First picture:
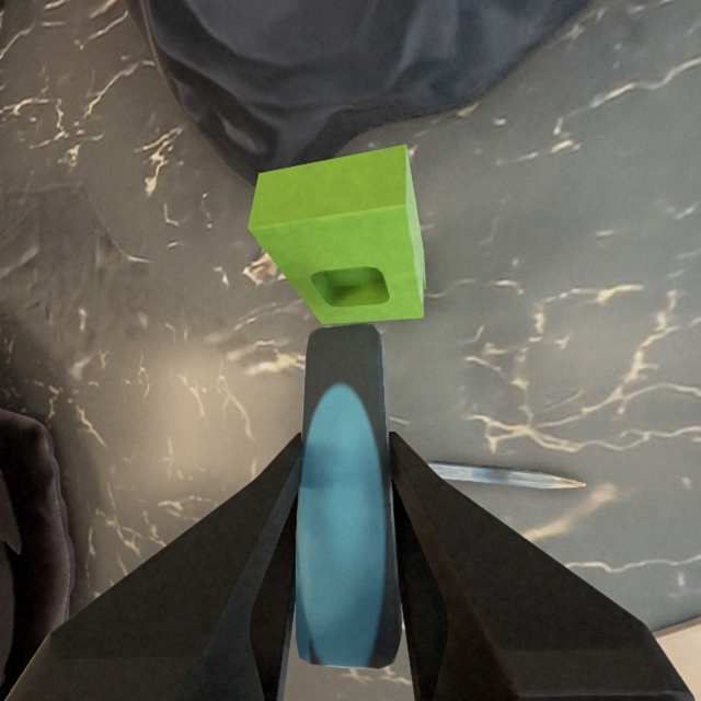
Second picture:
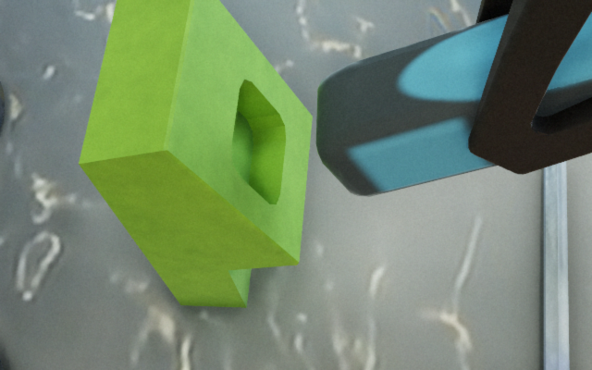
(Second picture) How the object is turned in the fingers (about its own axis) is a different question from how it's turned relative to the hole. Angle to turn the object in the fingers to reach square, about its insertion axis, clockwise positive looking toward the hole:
+12°
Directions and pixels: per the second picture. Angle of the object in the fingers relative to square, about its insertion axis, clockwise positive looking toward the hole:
-12°
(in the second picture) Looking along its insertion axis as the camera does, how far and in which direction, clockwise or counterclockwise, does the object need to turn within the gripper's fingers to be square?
It needs to turn 12° clockwise in the fingers.
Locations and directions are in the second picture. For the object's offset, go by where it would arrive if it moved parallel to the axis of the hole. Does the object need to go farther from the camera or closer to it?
Closer to the camera, by 1.3 mm.
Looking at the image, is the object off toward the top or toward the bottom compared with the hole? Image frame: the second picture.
It's off toward the bottom of the image.
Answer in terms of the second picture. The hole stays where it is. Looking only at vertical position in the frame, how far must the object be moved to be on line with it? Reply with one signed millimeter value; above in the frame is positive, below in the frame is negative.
+2.0 mm
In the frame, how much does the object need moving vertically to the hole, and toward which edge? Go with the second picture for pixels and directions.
2.0 mm, toward the top edge
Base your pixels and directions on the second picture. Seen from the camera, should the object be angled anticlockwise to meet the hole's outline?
Yes
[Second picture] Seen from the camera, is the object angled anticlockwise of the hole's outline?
No
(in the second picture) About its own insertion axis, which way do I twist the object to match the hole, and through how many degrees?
Counterclockwise, through 4 degrees.
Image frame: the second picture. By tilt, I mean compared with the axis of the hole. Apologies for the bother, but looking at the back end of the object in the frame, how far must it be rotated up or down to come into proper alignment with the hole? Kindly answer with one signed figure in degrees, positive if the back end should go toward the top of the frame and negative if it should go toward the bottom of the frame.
-7°
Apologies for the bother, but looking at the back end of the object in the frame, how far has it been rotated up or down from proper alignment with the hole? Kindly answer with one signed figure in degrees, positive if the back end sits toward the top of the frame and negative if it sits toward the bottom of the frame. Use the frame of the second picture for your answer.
+7°
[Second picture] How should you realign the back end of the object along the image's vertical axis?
Tilt it down
